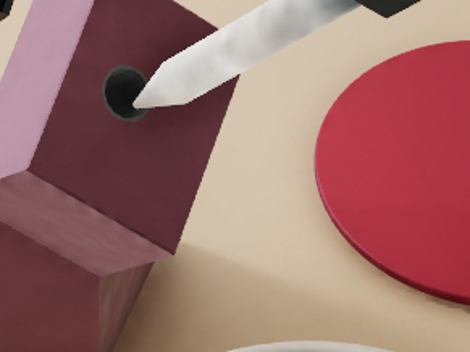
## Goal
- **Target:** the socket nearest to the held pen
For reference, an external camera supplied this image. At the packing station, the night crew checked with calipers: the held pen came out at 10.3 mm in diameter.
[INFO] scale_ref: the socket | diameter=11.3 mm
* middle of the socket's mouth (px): (127, 93)
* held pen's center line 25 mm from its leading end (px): (198, 69)
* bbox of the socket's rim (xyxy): [105, 68, 148, 118]
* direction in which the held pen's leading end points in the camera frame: [-0.57, 0.31, 0.76]
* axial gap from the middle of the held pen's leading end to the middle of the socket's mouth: 0.9 mm
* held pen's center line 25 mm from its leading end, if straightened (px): (195, 83)
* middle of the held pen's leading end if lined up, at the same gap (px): (129, 92)
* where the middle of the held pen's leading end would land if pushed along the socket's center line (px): (132, 106)
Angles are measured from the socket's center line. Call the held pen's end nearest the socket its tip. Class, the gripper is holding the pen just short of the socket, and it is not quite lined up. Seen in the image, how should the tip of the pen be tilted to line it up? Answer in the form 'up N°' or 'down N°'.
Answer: up 5.8°
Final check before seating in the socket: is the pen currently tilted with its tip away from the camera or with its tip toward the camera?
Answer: It is tilted with its tip 5.0° toward the camera.
